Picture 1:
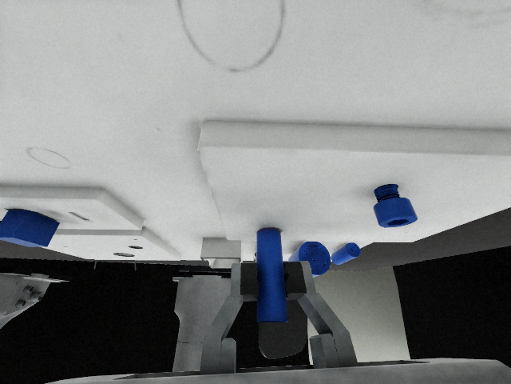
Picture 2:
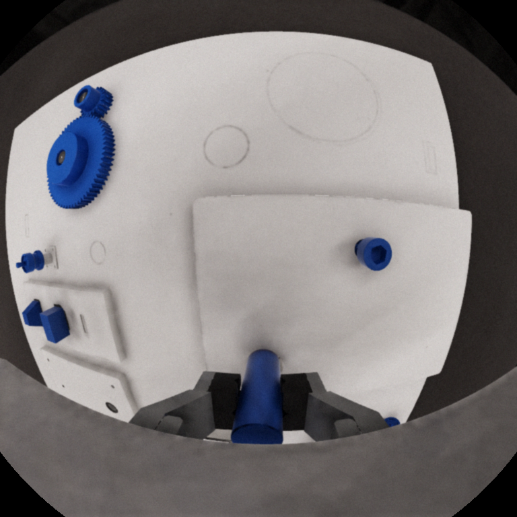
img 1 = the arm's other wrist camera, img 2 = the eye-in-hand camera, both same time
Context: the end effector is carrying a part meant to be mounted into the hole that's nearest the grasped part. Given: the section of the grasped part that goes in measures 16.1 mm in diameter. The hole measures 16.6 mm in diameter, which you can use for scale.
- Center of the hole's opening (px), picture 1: (270, 231)
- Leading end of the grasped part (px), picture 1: (268, 232)
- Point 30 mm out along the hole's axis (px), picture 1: (272, 279)
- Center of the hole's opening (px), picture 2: (266, 366)
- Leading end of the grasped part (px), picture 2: (263, 362)
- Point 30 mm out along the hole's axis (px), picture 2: (264, 409)
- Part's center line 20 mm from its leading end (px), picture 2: (261, 386)
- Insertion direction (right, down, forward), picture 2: [0.06, -0.16, 0.99]
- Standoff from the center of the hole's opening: 0.0016 m
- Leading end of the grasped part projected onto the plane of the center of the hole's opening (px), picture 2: (263, 360)
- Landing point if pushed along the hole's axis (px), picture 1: (268, 229)

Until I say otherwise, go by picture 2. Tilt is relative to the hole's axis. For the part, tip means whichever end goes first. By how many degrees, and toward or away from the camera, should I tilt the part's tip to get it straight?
5 degrees, toward the camera.

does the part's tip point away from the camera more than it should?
yes

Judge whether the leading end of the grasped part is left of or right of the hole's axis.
Left

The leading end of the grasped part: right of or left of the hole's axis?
Left

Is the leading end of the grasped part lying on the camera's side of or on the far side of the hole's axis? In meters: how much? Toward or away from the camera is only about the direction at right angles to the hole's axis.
0.0034 m to the camera's side

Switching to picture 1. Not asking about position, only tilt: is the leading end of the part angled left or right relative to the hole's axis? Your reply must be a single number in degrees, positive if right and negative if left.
-1

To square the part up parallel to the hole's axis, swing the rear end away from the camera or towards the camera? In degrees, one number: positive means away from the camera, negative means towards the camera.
5

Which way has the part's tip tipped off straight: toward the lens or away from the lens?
Away from the lens, by 5°.
